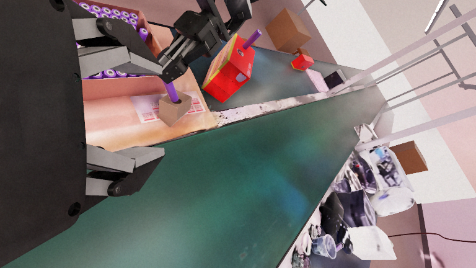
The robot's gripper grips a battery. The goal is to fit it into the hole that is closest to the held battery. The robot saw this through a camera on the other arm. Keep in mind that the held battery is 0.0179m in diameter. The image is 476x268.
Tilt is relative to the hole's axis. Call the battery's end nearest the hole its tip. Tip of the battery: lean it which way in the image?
Left

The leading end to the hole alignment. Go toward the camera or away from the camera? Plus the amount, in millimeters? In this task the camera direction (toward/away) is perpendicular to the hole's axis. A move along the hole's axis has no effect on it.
Unclear from this view: probably between 2.0 mm toward and 15.0 mm away. I'd look again from closer, or from another side.

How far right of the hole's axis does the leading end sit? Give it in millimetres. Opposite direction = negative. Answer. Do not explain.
-4.2

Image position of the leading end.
(174, 99)

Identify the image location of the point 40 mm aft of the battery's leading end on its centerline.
(168, 84)

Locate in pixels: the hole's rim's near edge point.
(176, 103)

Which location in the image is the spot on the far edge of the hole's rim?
(176, 98)

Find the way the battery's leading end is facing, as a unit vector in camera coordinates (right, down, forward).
[0.07, 0.65, 0.76]

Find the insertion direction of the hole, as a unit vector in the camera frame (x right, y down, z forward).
[-0.27, 0.72, 0.64]

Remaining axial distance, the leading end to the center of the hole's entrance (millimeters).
Can't tell exactly from this far: about 0 to 46 mm. A closer look would settle it.

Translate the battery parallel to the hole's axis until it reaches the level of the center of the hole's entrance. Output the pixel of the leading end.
(174, 101)

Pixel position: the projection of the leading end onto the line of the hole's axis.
(176, 98)

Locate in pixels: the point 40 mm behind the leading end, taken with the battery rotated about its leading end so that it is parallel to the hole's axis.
(175, 83)
